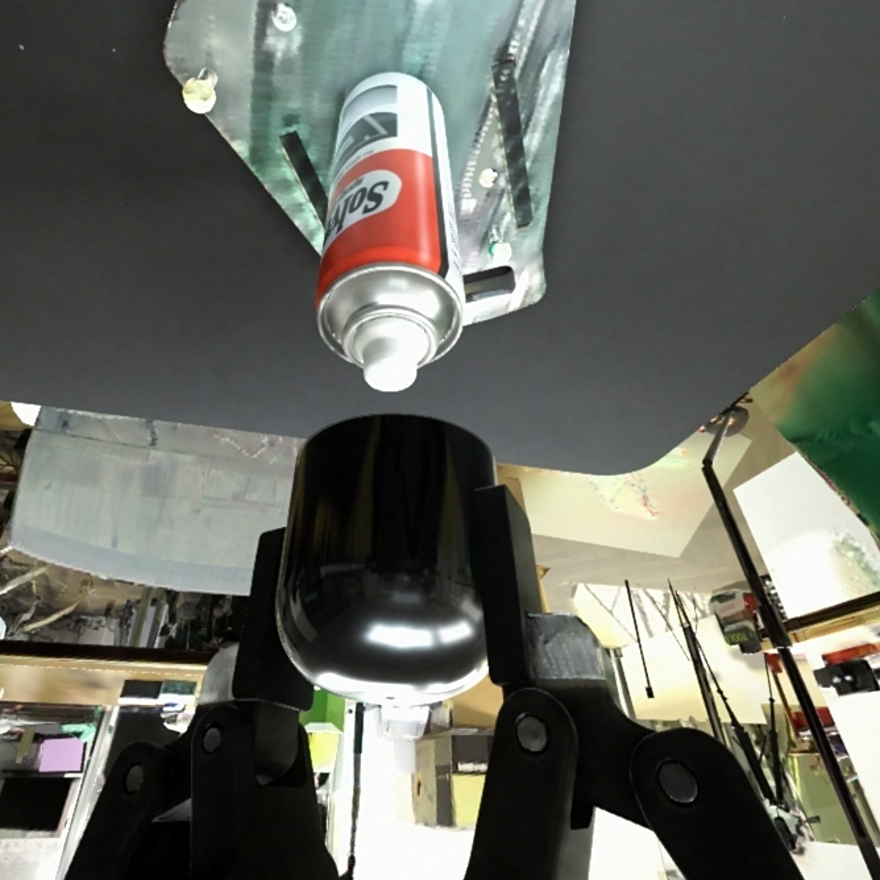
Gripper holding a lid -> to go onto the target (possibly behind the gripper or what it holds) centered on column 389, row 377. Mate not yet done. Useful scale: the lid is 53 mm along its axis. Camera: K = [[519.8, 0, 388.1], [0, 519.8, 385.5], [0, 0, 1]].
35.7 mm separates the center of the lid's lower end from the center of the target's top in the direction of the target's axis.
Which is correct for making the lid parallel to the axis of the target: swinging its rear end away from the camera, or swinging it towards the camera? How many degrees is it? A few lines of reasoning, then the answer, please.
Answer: If it were straight, the lid would be seen about 61° from end-on
It's seen about 60° from end-on
Its rear end leans 61 - 60 = 1° towards the camera, so its leading end points away from the camera
So: 1° away
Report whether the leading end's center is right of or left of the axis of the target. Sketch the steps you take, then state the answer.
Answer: Leading end at (395, 470), target at (389, 377)
Gap along the axis ≈ 35.7 mm
Pushed straight on, it lands at (395, 368)
Its miss has a component of 5.9 px right
Scale that way ≈ 3.2 px/mm
Offset = 5.9 / 3.2 = 1.8 mm
So: right
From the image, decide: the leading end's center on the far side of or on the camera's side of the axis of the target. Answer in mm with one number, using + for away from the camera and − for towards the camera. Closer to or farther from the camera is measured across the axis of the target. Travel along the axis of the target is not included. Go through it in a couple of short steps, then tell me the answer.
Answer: Leading end at (395, 470), target at (389, 377)
Gap along the axis ≈ 35.7 mm
Pushed straight on, it lands at (395, 368)
Its miss has a component of 9.1 px towards the camera
Scale that way ≈ 2.03 px/mm
Offset = 9.1 / 2.03 = 4.5 mm
So: -4.5
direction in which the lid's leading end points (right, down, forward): [0.03, -0.77, 0.63]
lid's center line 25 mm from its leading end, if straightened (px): (395, 564)
